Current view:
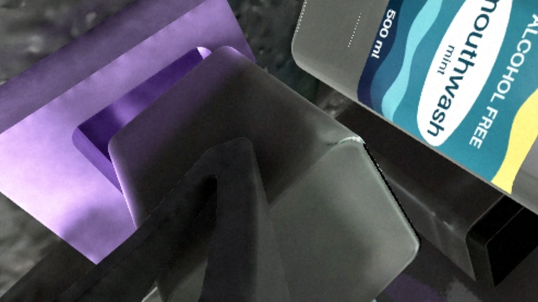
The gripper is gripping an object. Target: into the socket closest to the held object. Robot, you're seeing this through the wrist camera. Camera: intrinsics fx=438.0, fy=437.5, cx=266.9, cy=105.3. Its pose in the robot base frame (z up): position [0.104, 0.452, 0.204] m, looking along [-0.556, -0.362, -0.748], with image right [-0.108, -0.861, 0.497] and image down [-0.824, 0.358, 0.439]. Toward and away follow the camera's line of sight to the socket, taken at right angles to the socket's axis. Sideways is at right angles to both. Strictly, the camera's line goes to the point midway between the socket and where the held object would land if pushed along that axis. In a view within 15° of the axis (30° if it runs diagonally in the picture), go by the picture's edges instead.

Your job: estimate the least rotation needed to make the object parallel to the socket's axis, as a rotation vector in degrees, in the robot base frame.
[2, -5, 0]
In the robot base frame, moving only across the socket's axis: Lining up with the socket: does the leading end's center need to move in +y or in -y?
+y
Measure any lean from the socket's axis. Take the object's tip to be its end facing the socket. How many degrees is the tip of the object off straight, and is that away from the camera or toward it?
5°, away from the camera
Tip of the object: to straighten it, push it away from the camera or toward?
Toward
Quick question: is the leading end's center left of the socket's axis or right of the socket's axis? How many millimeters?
right, 12 mm
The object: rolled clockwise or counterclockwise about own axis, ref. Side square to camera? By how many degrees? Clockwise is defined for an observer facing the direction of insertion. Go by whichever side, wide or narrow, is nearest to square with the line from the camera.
counterclockwise, 4°
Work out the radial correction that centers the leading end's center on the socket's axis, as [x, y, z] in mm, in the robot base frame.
[0.4, 12.4, 0.0]
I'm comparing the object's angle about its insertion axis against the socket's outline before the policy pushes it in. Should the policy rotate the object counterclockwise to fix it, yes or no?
No.
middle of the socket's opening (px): [177, 140]
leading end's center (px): [212, 142]
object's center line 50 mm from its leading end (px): [262, 205]
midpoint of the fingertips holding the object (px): [287, 211]
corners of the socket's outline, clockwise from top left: [63, 135], [205, 40], [263, 144], [154, 225]
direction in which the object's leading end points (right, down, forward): [-0.46, -0.38, 0.80]
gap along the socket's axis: 10 mm
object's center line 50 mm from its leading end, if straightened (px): [267, 211]
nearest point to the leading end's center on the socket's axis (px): [186, 152]
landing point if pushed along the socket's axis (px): [202, 130]
